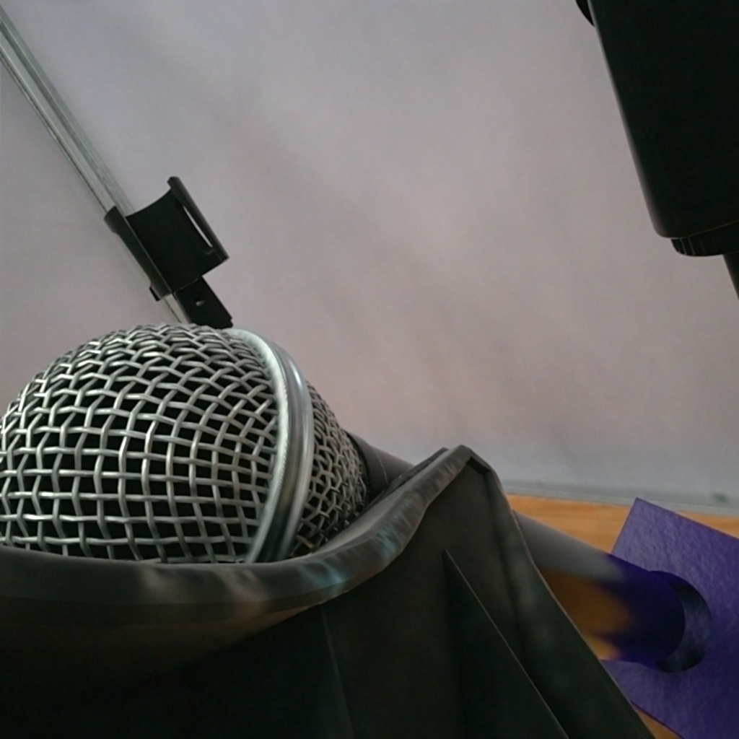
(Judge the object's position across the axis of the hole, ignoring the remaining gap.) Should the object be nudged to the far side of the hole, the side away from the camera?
No
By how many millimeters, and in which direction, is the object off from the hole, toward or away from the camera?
3.0 mm away from the camera
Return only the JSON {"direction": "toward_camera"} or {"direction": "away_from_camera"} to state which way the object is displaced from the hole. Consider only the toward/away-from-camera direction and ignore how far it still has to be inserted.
{"direction": "away_from_camera"}
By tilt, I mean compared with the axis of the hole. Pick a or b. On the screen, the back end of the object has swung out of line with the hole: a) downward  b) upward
a
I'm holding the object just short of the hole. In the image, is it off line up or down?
down
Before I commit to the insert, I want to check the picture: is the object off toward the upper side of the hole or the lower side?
It's off toward the lower side in the picture.
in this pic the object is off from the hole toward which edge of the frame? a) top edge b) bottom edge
b
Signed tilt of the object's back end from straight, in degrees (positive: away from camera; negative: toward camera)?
-2°
